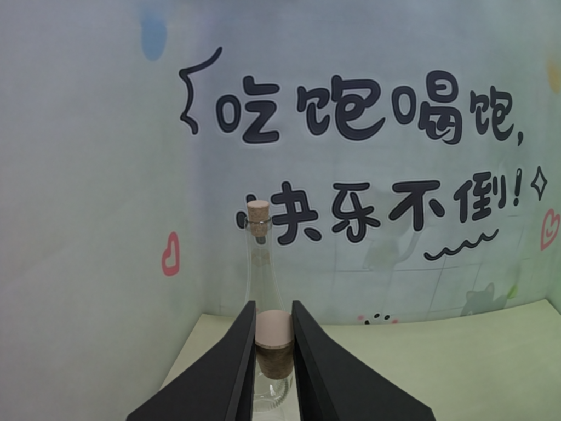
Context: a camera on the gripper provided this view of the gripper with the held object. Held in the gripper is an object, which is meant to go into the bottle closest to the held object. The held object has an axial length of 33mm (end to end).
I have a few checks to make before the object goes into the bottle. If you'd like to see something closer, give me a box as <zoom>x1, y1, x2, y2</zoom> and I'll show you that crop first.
<zoom>190, 280, 310, 400</zoom>
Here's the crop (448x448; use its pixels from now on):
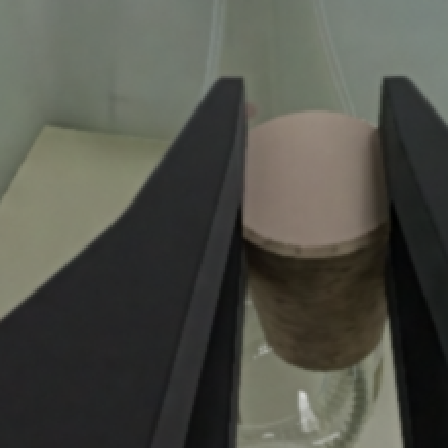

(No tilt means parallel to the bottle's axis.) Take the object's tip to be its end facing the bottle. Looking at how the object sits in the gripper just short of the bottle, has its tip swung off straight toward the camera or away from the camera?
Its tip has swung 3° away from the camera.

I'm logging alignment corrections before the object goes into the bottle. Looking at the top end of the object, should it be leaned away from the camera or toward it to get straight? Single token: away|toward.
away

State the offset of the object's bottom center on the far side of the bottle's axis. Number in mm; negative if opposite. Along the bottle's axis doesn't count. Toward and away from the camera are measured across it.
3.9

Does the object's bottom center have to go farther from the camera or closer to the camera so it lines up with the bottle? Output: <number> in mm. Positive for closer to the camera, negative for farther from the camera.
3.9

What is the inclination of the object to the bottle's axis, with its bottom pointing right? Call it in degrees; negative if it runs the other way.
1

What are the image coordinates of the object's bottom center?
x=324, y=324

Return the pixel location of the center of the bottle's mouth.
x=250, y=358

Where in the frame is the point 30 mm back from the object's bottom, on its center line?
x=315, y=193

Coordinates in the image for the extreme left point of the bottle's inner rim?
x=168, y=361

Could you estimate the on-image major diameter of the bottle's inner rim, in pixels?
163 px

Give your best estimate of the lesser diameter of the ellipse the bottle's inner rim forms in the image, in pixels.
127 px

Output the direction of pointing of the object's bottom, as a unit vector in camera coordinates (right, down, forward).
[0.02, 0.92, 0.38]

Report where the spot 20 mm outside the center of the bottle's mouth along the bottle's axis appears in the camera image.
x=237, y=272

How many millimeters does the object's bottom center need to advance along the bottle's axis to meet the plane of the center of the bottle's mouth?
1.4 mm

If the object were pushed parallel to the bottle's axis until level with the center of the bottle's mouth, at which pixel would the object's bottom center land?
x=324, y=330
